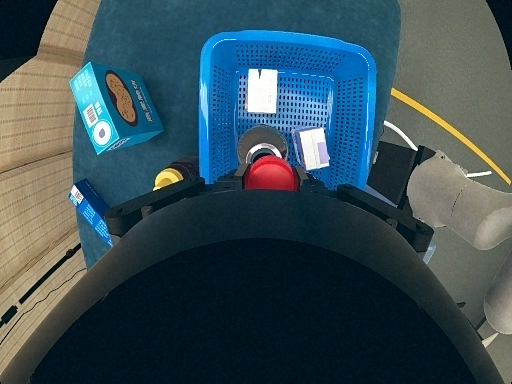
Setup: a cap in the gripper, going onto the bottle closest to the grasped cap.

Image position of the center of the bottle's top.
[264, 165]
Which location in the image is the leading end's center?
[271, 176]
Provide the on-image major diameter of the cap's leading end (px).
44 px
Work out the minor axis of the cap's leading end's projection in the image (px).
42 px
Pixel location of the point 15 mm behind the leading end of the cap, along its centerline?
[271, 183]
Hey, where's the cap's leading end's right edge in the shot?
[292, 177]
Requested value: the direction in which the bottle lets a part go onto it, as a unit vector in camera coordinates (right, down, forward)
[0.01, -0.32, 0.95]
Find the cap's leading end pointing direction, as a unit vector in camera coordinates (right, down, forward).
[0.07, -0.35, 0.94]
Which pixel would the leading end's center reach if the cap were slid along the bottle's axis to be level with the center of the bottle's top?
[269, 167]
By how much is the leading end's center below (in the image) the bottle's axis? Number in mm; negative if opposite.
1.6
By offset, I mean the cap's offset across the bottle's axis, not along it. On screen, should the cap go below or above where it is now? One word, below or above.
above
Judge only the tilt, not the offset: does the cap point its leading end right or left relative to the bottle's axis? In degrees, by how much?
Right, 3°
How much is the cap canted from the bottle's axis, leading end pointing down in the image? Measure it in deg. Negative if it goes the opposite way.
-1
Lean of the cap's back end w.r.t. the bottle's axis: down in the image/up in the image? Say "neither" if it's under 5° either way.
neither
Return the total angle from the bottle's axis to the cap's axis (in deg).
4°
